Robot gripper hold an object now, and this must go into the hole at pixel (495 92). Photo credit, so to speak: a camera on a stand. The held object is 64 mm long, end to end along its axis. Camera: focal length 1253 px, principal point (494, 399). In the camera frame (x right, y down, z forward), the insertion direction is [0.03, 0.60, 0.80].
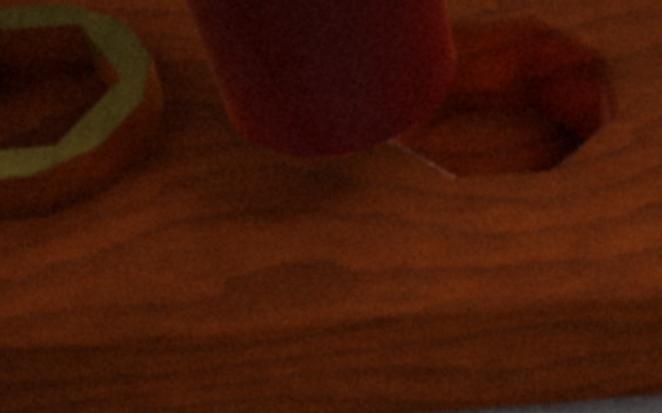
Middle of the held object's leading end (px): (342, 83)
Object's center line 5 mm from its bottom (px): (330, 43)
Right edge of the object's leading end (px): (457, 63)
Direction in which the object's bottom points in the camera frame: [0.13, 0.59, 0.80]
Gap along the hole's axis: 13 mm
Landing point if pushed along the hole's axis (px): (357, 173)
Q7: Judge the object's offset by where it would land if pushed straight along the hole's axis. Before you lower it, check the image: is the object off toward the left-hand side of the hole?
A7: Yes
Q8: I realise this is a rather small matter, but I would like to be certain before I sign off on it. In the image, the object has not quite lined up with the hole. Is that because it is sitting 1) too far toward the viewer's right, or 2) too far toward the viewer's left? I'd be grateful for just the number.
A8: 2
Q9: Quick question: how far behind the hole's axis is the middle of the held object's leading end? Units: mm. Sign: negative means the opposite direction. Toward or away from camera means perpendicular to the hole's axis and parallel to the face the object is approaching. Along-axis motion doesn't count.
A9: -11
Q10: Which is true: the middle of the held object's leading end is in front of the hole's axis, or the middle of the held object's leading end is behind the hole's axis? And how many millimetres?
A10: In front, 11 mm
